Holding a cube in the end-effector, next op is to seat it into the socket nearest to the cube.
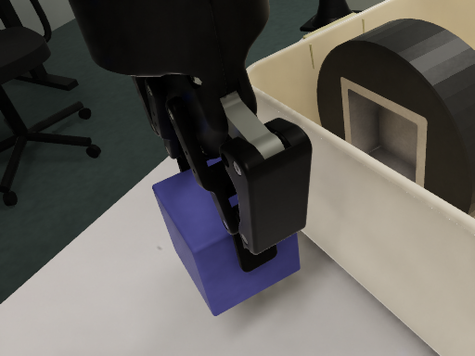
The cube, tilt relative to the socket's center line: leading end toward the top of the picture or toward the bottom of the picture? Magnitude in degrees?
2° down
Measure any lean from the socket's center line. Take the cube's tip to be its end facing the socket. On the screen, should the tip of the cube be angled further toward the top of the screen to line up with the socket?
Yes
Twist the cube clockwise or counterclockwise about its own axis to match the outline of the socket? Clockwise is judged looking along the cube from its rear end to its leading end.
Counterclockwise
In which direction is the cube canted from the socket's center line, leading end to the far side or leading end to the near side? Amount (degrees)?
1° to the far side
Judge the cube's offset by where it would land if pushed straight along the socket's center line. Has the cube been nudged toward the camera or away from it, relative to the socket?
Away from it
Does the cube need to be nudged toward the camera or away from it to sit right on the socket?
Toward it
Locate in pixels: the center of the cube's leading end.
(271, 206)
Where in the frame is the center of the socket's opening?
(380, 144)
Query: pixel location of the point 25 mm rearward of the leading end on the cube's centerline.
(234, 224)
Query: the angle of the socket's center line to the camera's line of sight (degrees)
58
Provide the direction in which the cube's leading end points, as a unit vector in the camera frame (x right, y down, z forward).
[0.87, -0.41, 0.27]
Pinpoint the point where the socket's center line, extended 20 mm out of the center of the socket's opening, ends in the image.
(356, 158)
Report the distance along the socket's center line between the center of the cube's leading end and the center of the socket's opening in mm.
83.9 mm
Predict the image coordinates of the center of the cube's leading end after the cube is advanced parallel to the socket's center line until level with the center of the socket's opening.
(379, 146)
